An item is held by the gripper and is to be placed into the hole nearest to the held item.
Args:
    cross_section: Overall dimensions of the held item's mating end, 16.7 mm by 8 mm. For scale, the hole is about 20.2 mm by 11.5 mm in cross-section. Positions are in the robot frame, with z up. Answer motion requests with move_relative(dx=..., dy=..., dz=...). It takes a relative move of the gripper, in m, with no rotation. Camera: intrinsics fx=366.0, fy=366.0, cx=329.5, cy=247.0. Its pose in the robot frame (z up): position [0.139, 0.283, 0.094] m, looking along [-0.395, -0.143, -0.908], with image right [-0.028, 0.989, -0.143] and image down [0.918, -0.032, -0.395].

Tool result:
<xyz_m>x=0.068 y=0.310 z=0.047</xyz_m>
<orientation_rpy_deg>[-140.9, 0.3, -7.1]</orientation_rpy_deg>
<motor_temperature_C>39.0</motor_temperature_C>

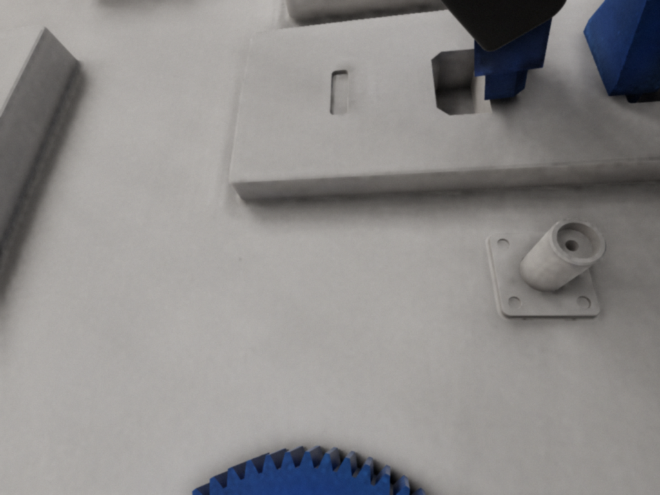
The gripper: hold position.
move_relative(dx=0.000, dy=0.000, dz=0.000)
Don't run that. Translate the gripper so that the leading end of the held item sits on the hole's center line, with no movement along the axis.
move_relative(dx=0.000, dy=-0.009, dz=0.000)
